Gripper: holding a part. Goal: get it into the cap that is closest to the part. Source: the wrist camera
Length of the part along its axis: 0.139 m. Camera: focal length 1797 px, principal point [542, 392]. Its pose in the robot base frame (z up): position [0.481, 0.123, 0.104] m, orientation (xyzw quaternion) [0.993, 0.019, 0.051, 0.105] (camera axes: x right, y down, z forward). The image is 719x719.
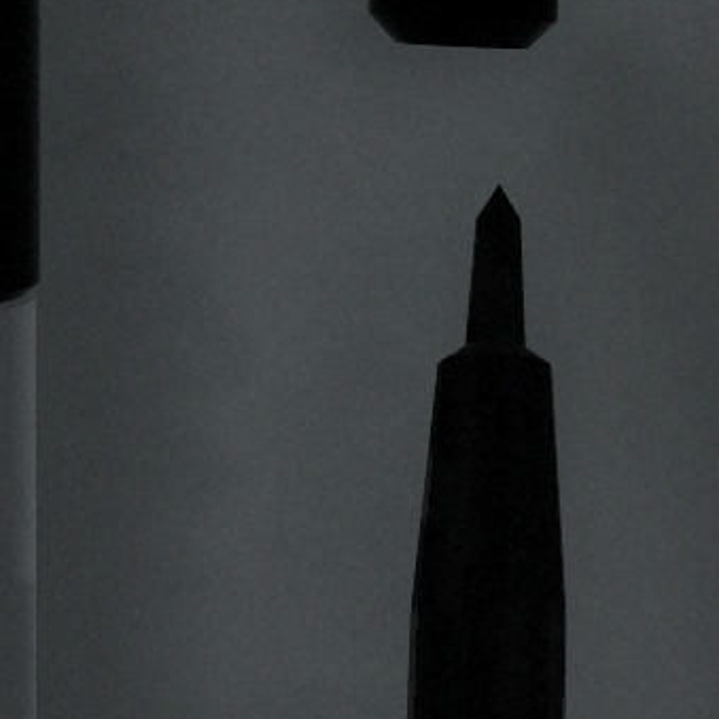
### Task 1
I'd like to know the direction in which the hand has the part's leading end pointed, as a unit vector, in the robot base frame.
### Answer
[0.01, 0.91, -0.41]
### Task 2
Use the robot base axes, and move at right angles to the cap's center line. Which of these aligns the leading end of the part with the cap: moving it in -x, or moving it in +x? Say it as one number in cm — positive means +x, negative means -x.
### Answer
-0.2
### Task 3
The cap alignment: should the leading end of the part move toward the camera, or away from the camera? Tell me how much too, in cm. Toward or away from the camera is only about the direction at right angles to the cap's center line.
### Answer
Can't tell exactly from this view: probably between 0.4 cm toward and 1.7 cm away. I'd look again from closer, or from another side.
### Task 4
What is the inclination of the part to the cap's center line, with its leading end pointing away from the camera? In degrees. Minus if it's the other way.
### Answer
23.8
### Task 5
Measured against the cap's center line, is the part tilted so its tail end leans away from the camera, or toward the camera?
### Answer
toward
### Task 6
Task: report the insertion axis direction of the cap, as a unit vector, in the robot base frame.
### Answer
[0.00, 1.00, 0.00]
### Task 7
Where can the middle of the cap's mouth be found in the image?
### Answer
[461, 45]
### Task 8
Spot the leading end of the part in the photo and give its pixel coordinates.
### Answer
[499, 184]
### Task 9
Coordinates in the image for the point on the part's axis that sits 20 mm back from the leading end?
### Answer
[490, 556]
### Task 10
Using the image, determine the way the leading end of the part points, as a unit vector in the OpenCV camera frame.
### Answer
[0.02, -0.98, 0.21]
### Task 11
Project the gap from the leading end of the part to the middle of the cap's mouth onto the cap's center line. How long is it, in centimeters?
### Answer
0.7 cm
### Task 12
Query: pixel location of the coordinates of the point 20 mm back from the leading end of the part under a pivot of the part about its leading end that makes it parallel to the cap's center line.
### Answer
[484, 542]
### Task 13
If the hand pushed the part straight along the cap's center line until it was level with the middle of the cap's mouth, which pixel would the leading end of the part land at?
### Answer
[505, 48]
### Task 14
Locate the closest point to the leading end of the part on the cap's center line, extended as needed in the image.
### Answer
[456, 179]
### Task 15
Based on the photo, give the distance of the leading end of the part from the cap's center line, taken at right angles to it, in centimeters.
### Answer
0.3 cm
